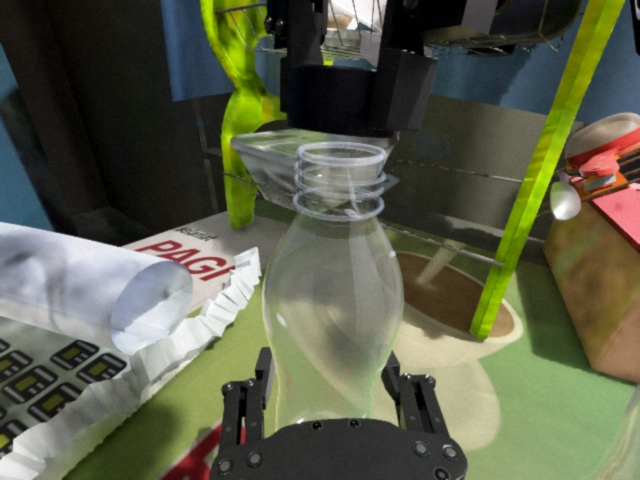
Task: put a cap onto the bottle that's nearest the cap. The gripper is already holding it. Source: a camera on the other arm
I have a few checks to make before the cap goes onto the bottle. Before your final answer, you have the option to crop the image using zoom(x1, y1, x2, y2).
zoom(270, 20, 420, 170)
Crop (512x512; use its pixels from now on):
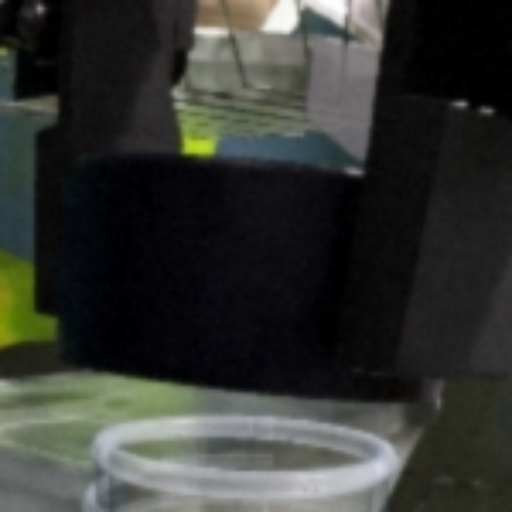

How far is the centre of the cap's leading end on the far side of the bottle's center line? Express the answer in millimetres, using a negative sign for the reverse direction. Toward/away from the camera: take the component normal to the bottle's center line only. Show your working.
Lower end at (246, 375), bottle at (242, 439)
Gap along the axis ≈ 6.6 mm
Pushed straight on, it lands at (242, 440)
Its miss has a component of 0.6 px closer to the camera
Scale that way ≈ 1.71 px/mm
Offset = 0.6 / 1.71 = 0.4 mm
=> -0.4

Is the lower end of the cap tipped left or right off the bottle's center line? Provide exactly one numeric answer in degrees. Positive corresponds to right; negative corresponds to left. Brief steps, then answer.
Lower end at (246, 375)
10 mm back along its center line: (258, 271)
If it were straight, that would be at (252, 270)
The difference has a component of 6.8 px right
At about 9.9 px/mm, that's 6.8 / 9.9 = 0.7 mm
Its back end leans asin(0.7 / 10) = 4° that way, so its lower end points left
=> -4

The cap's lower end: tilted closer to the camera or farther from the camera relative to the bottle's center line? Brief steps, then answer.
If it were straight, the cap would be seen about 83° from end-on
It's seen about 86° from end-on
Its back end leans 86 - 83 = 3° farther from the camera, so its lower end points closer to the camera
=> Closer
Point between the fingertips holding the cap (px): (236, 315)
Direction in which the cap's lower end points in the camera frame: [-0.09, 0.90, 0.42]
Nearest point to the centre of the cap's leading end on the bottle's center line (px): (246, 375)
